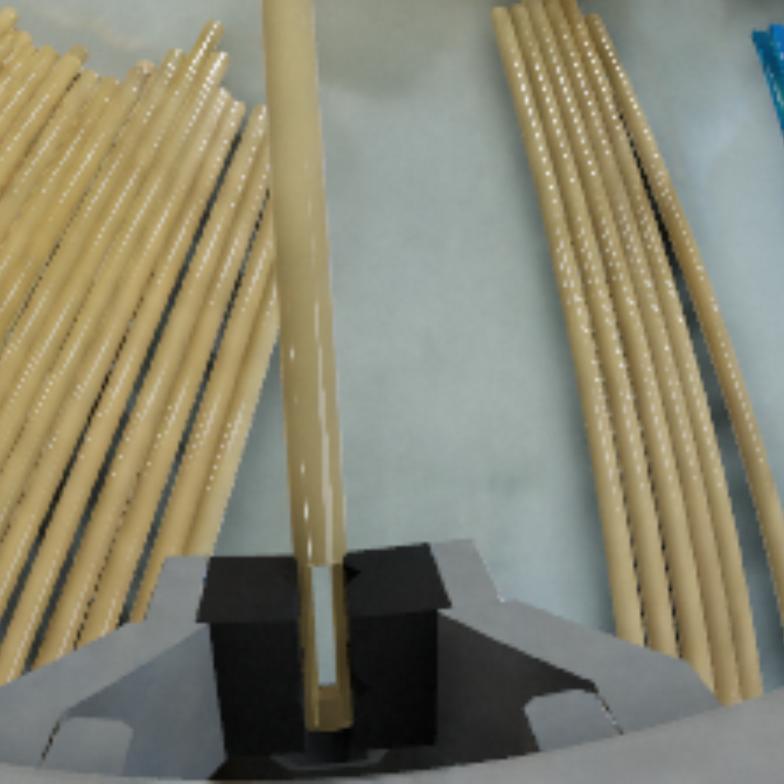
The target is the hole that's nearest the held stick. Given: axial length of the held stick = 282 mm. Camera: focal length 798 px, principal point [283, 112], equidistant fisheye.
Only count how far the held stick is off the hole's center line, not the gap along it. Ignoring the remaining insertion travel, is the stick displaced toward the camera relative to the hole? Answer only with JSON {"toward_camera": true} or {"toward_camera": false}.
{"toward_camera": true}
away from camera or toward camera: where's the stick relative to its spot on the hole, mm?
toward camera, 1.9 mm
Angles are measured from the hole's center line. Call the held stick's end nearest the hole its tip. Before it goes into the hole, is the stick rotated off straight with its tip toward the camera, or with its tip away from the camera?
It's rotated with its tip toward the camera.
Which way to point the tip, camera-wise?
Away from the camera.
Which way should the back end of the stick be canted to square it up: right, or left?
It should be canted right.
